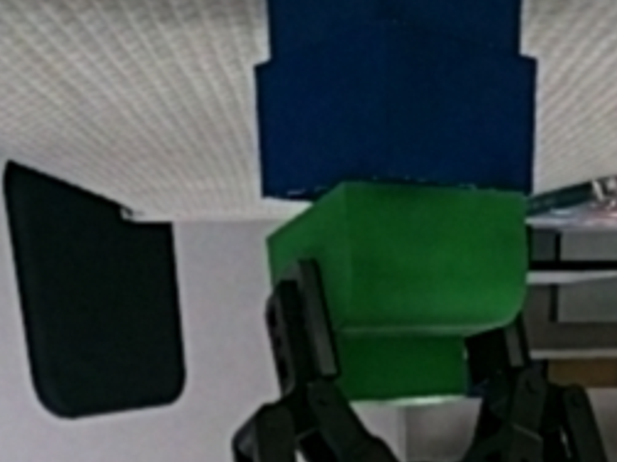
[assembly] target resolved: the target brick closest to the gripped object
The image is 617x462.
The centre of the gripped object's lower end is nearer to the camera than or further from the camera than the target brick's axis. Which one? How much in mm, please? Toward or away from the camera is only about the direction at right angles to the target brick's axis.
Unclear from this view: probably between 15.0 mm nearer and 11.0 mm further. A closer look or another angle would help.

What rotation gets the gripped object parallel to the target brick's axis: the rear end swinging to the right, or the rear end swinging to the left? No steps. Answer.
left

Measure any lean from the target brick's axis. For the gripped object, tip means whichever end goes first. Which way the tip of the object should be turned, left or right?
It should be turned to the right.

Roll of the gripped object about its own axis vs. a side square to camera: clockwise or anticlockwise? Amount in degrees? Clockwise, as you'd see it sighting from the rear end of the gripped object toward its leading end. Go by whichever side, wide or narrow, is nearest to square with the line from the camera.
clockwise, 30°

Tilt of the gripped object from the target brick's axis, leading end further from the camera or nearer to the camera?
further

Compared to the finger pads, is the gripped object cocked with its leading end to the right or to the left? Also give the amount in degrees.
0°

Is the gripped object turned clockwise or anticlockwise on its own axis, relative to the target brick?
anticlockwise

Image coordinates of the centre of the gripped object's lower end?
(389, 215)

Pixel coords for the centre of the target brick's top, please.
(396, 196)

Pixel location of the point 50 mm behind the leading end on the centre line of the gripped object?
(404, 376)

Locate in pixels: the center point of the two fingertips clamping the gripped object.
(391, 275)

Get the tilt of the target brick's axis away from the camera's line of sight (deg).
84°

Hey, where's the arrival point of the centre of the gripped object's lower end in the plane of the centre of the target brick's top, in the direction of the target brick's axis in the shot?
(389, 195)
